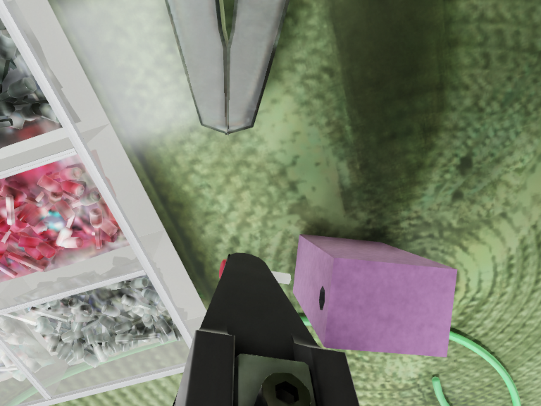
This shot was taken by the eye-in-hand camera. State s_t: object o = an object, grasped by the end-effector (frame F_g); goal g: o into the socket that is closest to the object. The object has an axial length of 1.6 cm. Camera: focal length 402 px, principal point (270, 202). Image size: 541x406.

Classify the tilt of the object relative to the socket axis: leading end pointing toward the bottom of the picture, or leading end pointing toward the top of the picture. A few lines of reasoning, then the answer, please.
Leading end at (289, 279)
10 mm back along its center line: (246, 273)
If it were straight, that would be at (244, 275)
The difference has a component of 2.1 px toward the top of the picture
At about 4.7 px/mm, that's 2.1 / 4.7 = 0.4 mm
Its back end leans asin(0.4 / 10) = 2° that way, so its leading end points toward the bottom of the picture
Answer: Down

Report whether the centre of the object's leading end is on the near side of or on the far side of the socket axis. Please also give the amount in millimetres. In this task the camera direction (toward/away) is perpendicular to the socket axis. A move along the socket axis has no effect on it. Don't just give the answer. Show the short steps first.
Leading end at (289, 279), socket at (321, 298)
Gap along the axis ≈ 8.1 mm
Pushed straight in, it lands at (325, 282)
Its miss has a component of 2.5 px to the near side
Scale that way ≈ 1.07 px/mm
Offset = 2.5 / 1.07 = 2.3 mm
Answer: Near side, 2.3 mm

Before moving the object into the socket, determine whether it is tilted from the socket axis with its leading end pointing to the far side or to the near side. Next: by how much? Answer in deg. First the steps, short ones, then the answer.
If it were straight, the object would be seen about 81° from end-on
It's seen about 70° from end-on
Its back end leans 81 - 70 = 11° to the near side, so its leading end points to the far side
Answer: Far side, 11 deg
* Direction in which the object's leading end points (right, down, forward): [0.94, 0.19, 0.28]
